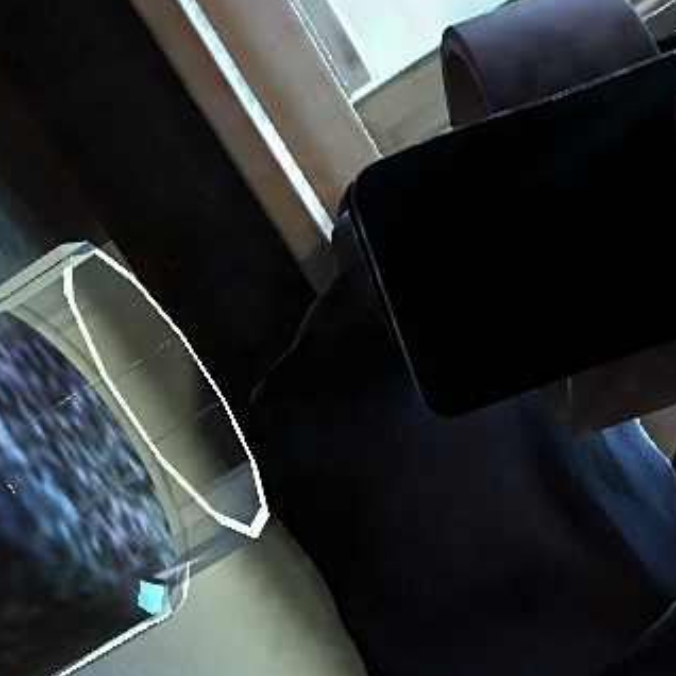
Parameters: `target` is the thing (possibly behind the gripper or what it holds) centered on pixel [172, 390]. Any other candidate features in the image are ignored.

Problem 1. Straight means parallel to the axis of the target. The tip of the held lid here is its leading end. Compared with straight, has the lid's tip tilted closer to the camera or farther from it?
Closer to the camera.
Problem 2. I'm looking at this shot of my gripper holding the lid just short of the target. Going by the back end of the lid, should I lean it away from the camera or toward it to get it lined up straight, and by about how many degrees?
Toward the camera, 5°
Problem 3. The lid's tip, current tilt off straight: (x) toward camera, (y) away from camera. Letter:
x
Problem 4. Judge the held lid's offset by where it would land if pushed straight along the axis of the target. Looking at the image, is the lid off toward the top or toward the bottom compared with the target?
It's off toward the bottom of the image.
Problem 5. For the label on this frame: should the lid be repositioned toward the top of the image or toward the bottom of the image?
Top
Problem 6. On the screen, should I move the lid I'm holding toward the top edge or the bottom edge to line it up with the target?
top
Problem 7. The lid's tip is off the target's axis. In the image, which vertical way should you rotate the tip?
Down
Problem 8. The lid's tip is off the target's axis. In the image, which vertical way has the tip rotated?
Up
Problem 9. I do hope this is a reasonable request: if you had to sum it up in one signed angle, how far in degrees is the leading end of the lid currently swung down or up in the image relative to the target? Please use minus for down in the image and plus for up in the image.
+13°
